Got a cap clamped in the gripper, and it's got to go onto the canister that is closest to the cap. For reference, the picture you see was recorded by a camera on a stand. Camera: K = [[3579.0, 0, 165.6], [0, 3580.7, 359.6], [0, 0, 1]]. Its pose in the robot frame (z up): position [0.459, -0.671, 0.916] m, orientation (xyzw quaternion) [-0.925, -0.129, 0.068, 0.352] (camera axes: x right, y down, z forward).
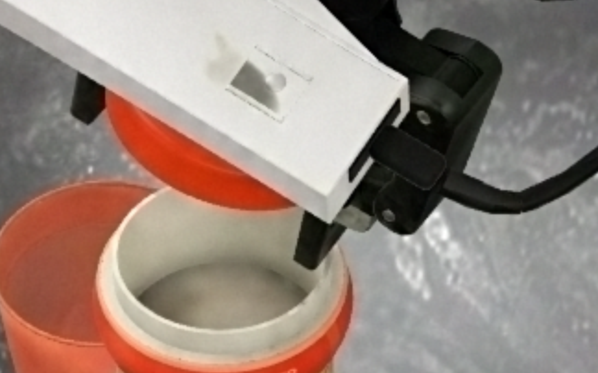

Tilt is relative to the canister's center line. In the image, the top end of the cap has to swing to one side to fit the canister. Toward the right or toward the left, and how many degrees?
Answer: Toward the left, 16°
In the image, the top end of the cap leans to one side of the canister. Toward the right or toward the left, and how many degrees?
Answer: Toward the right, 16°
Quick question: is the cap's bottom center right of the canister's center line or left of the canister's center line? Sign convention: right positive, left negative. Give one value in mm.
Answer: +3.7
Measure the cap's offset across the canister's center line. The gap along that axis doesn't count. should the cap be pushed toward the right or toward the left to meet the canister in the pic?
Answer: toward the left
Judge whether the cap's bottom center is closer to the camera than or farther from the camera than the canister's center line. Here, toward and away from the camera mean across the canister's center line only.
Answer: Farther
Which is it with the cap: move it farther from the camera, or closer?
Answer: Move it closer to the camera, 23.1 mm.
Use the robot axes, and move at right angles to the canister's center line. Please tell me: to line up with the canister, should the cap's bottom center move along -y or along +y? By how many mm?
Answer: 23.2 mm -y
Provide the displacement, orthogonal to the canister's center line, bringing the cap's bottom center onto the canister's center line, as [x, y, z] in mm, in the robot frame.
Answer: [3.4, -23.2, 0.0]
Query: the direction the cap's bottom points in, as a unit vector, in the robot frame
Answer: [-0.26, -0.08, -0.96]
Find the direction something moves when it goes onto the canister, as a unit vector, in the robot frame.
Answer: [0.00, 0.00, -1.00]
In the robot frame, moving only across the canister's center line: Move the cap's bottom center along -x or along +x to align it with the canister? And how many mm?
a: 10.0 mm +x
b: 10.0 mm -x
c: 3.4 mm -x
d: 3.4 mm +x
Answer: d
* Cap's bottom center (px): (229, 117)
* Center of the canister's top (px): (221, 252)
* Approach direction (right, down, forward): [0.04, 0.67, 0.74]
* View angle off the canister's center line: 44°
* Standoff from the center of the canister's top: 31.8 mm
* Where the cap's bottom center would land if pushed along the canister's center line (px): (232, 195)
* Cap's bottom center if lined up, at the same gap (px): (218, 175)
